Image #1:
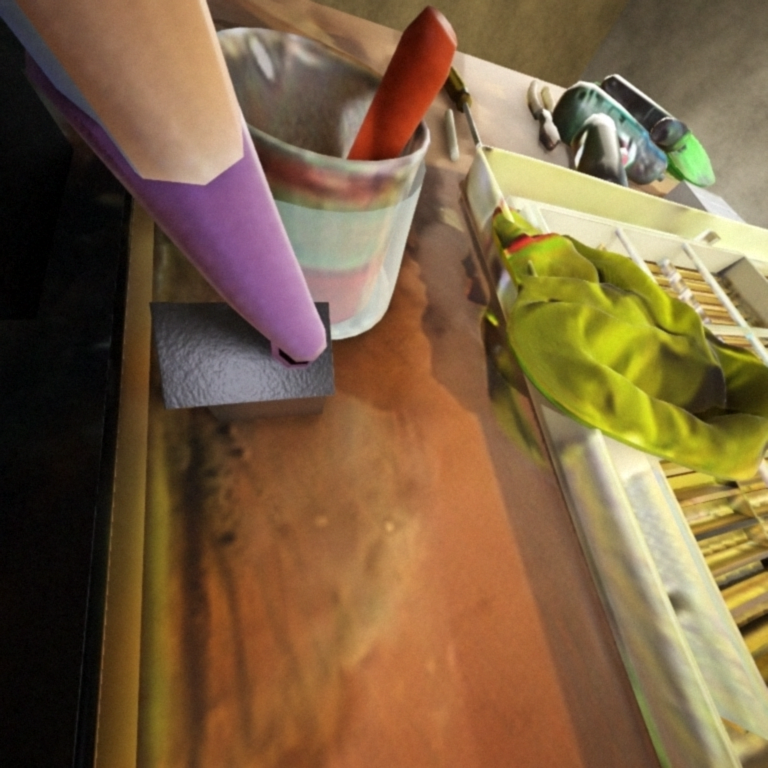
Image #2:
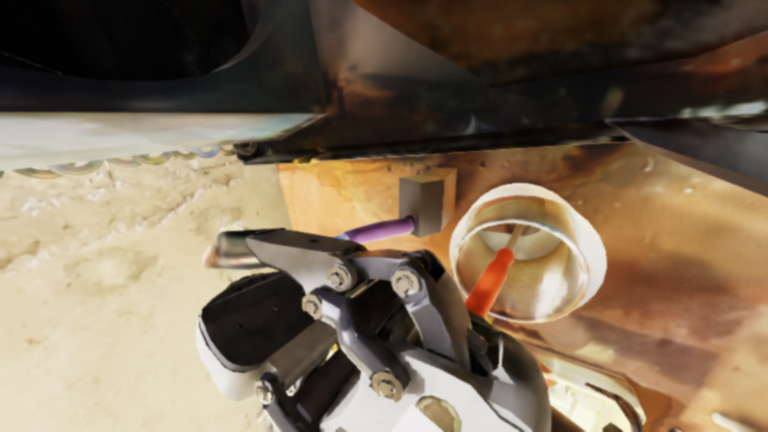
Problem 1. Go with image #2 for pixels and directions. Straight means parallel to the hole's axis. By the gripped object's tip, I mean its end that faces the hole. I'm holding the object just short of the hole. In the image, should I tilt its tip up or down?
Up
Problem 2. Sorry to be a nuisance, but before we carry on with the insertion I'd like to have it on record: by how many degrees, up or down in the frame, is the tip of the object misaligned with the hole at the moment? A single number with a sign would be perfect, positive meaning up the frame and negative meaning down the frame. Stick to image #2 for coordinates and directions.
-3°
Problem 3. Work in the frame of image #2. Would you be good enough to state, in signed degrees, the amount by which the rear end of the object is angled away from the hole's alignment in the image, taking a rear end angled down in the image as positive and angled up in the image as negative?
-3°
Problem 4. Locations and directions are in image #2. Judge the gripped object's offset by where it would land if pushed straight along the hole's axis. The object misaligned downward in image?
Yes
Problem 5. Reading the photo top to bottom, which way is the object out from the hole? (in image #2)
Toward the bottom
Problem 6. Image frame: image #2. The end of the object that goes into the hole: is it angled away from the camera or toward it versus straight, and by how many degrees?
Away from the camera, 17°
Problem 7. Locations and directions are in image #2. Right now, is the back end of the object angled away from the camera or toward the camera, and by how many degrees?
Toward the camera, 17 degrees
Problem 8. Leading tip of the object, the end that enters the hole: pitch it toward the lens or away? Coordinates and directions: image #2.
Toward the lens
